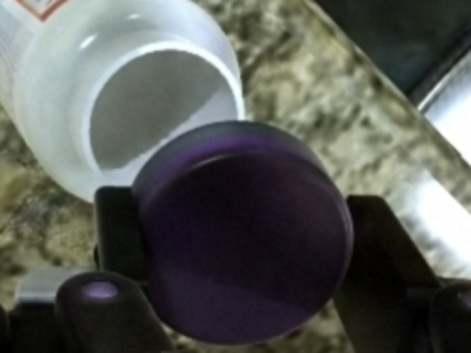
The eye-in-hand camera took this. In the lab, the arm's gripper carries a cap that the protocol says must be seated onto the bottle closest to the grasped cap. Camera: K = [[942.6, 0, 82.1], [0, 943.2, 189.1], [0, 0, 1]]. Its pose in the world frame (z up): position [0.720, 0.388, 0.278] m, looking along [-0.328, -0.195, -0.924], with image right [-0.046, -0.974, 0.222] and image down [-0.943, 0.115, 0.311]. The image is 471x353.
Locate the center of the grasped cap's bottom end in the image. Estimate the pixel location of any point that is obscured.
[228, 219]

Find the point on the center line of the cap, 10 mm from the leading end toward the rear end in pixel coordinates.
[238, 244]

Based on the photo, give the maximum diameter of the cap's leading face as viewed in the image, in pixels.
214

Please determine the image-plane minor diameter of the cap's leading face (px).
187

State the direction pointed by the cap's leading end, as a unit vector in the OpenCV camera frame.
[-0.02, -0.42, 0.91]

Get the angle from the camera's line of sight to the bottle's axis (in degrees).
23

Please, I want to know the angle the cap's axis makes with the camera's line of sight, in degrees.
28

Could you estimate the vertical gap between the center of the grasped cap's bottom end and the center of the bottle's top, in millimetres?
19.7

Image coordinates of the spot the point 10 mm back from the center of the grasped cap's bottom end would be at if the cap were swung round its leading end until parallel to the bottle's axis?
[249, 238]

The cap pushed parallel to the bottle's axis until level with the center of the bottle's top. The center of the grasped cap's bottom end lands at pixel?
[193, 186]

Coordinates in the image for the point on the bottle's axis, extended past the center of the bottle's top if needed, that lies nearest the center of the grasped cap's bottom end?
[197, 154]

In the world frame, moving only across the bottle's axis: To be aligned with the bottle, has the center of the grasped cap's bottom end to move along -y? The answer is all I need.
no

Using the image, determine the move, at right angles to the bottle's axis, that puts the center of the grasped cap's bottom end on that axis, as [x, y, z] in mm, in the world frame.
[13.3, 6.0, 0.0]

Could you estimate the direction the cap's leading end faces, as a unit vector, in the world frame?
[0.10, -0.21, -0.97]

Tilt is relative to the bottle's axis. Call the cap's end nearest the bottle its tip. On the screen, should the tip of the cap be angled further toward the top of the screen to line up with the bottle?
No

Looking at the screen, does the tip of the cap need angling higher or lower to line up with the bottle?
Lower

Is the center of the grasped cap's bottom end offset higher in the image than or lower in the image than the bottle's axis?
lower

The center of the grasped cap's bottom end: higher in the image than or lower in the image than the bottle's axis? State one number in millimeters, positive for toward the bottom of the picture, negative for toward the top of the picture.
13.0

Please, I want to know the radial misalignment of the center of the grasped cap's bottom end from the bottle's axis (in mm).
14.6
